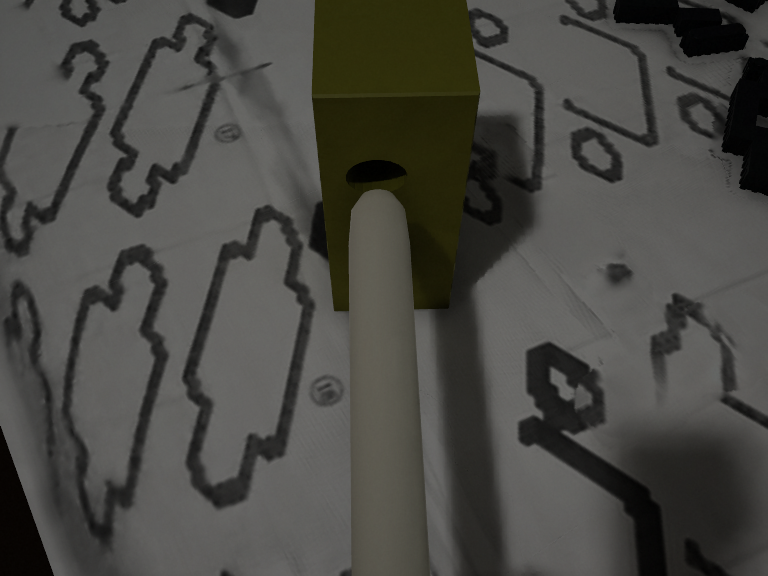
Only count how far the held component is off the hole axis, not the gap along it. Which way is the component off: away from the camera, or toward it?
toward
